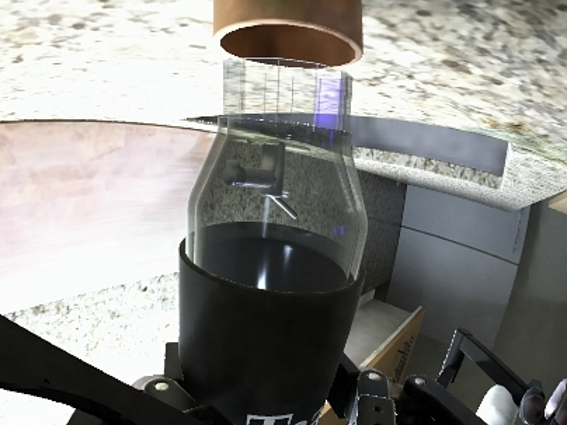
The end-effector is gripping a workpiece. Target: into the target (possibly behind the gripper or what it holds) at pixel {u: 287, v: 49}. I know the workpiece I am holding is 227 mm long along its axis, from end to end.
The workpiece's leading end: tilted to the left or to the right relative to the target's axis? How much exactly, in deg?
0°
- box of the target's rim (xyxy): [220, 23, 355, 67]
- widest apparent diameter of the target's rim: 136 px
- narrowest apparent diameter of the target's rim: 42 px
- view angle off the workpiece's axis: 82°
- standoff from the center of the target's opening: 6.9 mm
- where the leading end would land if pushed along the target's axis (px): (287, 49)
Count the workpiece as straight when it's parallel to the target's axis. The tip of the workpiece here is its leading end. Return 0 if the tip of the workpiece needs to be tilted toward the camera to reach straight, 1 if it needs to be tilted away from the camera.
1
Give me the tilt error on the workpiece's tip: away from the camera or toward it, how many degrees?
Toward the camera, 9°
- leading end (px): (287, 68)
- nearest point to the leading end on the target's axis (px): (287, 68)
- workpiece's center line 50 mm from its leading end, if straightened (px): (278, 219)
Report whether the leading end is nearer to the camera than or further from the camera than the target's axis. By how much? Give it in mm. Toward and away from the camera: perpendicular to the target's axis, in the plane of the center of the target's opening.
further, 0.4 mm
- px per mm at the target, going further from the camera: 1.0
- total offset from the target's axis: 0.4 mm
